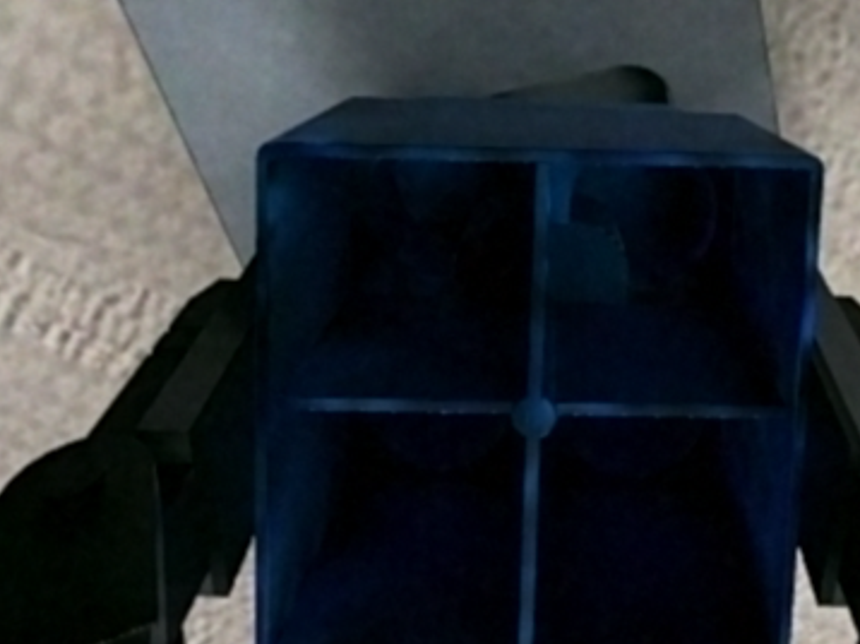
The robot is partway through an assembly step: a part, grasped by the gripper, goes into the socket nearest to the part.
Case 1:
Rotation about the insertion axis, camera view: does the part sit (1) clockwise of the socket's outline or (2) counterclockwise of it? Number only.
1
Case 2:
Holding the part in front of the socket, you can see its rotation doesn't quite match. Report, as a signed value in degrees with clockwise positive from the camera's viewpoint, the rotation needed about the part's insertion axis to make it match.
-16 degrees
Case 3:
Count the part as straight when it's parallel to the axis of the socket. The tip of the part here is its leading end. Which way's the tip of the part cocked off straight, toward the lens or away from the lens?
Away
